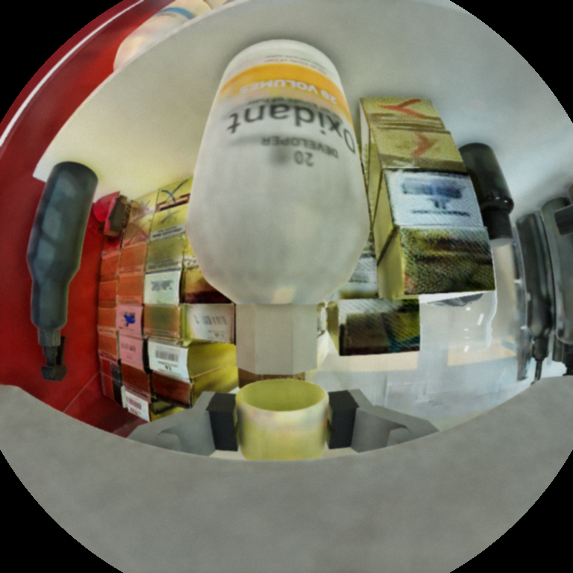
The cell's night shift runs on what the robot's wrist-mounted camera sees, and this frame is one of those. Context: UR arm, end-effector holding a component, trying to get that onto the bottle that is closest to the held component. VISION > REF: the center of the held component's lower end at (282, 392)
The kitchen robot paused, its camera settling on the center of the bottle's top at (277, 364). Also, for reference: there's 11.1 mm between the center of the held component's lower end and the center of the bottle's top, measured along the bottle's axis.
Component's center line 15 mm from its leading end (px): (282, 426)
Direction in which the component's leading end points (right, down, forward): [0.00, -1.00, 0.07]
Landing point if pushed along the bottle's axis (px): (281, 363)
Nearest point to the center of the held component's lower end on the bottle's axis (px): (277, 394)
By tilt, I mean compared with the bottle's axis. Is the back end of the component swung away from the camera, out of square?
Yes
